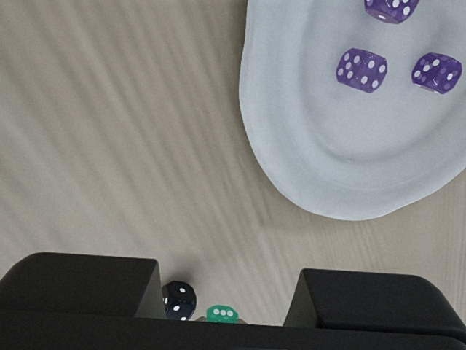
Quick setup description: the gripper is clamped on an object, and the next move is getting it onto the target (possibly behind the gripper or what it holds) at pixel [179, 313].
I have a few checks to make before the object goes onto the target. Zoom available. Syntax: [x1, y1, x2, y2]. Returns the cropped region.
[120, 190, 280, 350]
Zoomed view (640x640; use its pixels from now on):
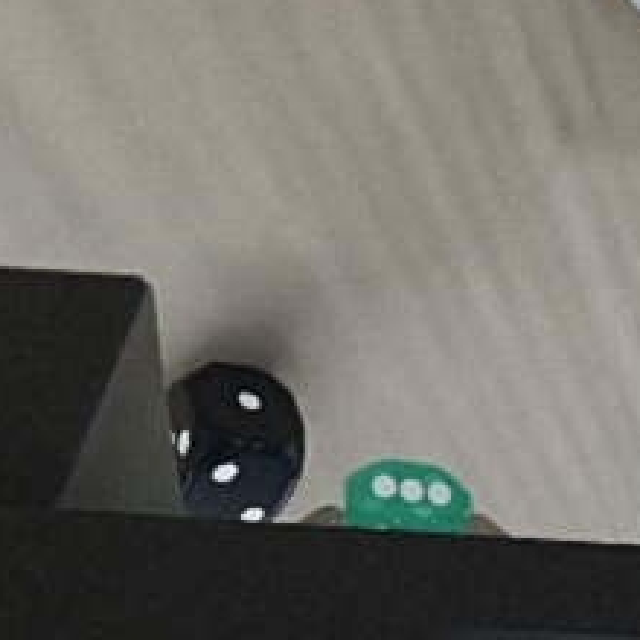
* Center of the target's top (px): x=238, y=495
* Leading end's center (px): x=402, y=492
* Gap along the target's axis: 4.4 mm
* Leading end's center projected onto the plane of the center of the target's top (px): x=390, y=462
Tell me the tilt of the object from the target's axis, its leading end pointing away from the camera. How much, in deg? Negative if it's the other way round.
-4.2
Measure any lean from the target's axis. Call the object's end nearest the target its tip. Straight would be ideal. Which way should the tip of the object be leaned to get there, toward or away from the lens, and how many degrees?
Away from the lens, 4.2°
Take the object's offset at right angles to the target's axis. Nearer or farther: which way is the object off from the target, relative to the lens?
Farther
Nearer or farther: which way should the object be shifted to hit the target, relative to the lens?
Nearer
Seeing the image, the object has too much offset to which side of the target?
The right
